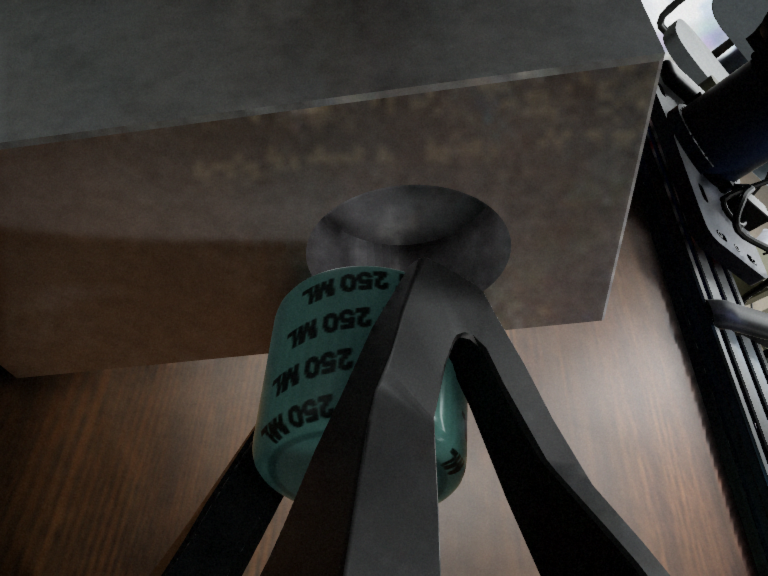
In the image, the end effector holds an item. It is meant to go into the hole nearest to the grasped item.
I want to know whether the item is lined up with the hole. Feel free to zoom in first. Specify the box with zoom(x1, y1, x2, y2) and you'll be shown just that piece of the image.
zoom(110, 10, 570, 470)
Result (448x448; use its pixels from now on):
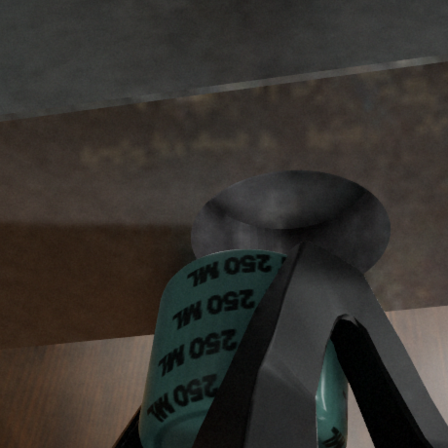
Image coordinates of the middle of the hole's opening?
[290, 241]
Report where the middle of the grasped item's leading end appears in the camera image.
[254, 309]
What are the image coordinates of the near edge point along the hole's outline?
[290, 170]
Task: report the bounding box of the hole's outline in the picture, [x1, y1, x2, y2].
[190, 170, 390, 296]
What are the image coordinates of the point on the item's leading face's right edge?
[347, 312]
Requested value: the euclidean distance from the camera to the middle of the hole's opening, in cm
11.1 cm
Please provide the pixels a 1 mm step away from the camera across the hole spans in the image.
3.7
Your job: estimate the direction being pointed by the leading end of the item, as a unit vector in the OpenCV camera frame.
[0.06, -0.73, 0.68]
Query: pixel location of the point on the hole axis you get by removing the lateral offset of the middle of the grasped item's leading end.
[292, 271]
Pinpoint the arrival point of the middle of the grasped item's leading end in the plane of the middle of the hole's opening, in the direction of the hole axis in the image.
[254, 280]
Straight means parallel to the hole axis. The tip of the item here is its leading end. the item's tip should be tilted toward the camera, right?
yes
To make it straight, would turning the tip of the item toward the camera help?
Yes
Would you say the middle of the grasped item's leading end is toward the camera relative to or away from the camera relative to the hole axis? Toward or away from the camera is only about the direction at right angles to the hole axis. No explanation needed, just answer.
away
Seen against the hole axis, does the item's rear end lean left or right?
left
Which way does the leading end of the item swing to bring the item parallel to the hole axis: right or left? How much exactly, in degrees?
left, 4.9 degrees
